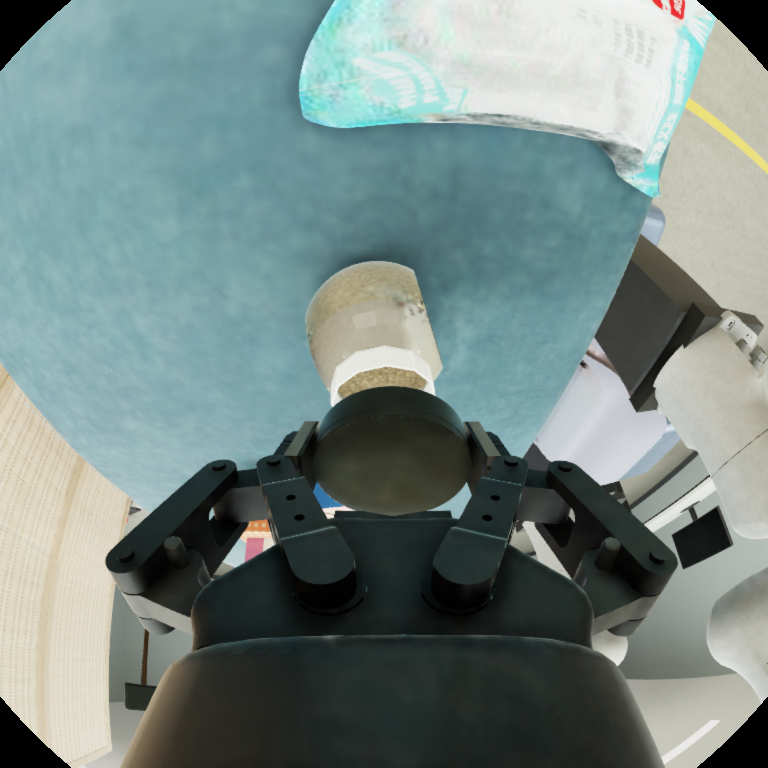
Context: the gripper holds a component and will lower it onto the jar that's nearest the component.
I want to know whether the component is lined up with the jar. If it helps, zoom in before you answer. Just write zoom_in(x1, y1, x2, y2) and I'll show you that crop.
zoom_in(240, 290, 500, 550)
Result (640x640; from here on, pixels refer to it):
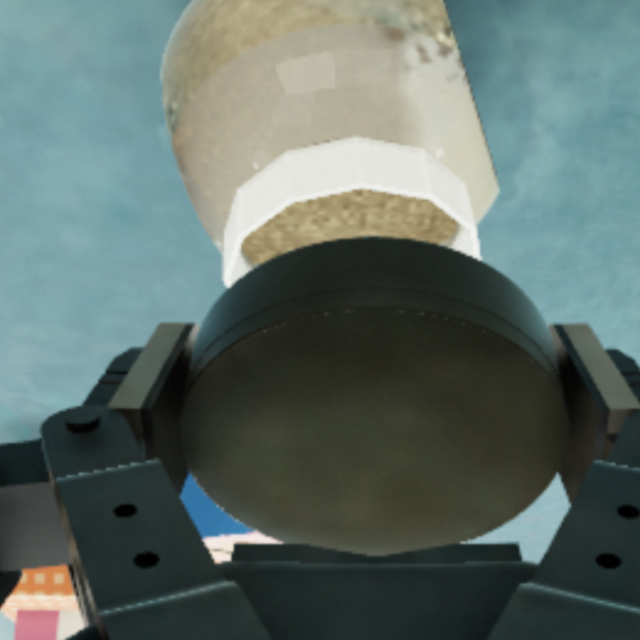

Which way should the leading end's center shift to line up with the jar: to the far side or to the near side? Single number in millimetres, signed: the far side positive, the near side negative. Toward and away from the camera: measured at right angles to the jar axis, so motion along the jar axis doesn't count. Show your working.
Leading end at [374, 382], jar at [354, 276]
Gap along the axis ≈ 38.7 mm
Pushed straight on, it lands at [355, 222]
Its miss has a component of 53.4 px to the near side
Scale that way ≈ 2.99 px/mm
Offset = 53.4 / 2.99 = 17.9 mm
=> 17.9

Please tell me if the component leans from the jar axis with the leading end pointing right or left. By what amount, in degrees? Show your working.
Leading end at [374, 382]
10 mm back along its center line: [373, 424]
If it were straight, that would be at [379, 431]
The difference has a component of 5.1 px left
At about 5.84 px/mm, that's 5.1 / 5.84 = 0.9 mm
Its back end leans asin(0.9 / 10) = 5° that way, so its leading end points right
=> 5° right

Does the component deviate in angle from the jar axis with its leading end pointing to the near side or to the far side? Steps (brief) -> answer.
If it were straight, the component would be seen about 59° from end-on
It's seen about 46° from end-on
Its back end leans 59 - 46 = 13° to the near side, so its leading end points to the far side
=> Far side

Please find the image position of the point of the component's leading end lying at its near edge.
[361, 235]

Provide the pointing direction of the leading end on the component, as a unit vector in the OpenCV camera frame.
[0.02, -0.58, 0.81]

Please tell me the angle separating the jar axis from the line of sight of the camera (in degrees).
52
